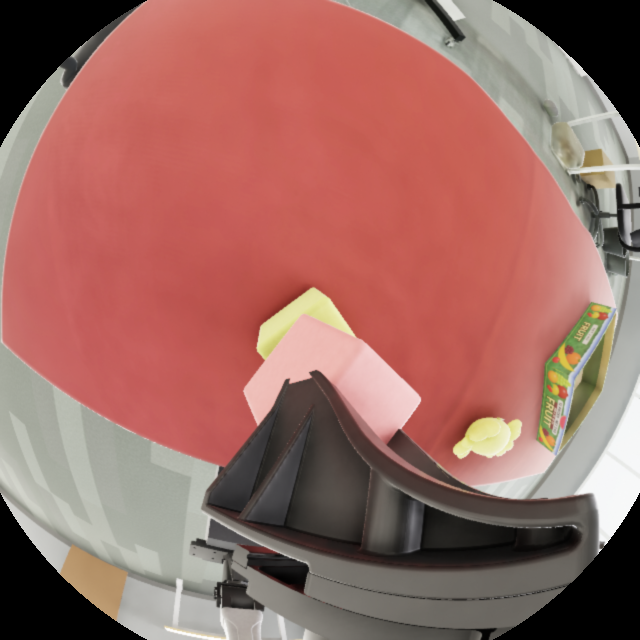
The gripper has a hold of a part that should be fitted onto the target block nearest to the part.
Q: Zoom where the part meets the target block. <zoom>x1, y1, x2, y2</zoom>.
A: <zoom>200, 220, 430, 450</zoom>
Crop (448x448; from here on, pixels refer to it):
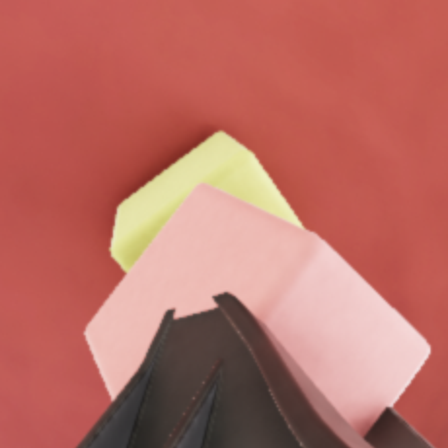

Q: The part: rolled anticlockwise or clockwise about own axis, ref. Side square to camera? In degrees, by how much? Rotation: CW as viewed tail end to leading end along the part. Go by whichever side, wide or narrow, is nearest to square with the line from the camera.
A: 9 degrees anticlockwise

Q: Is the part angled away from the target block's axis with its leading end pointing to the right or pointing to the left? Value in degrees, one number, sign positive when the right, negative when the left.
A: -16

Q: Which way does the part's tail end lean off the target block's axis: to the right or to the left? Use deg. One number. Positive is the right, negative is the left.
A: +16

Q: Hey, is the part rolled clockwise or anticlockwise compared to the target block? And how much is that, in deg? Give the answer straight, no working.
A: 12 degrees anticlockwise

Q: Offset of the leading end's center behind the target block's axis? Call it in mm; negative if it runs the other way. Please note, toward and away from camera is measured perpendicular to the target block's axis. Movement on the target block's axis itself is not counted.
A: +4.2

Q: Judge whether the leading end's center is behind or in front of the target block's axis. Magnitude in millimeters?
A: 4.2 mm behind
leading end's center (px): (207, 303)
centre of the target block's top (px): (229, 267)
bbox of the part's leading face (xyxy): [81, 179, 312, 402]
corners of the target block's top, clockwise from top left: (110, 252), (249, 150), (337, 278), (212, 366)
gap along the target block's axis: 12.3 mm
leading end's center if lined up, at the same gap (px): (235, 281)
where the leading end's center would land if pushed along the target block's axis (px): (203, 288)
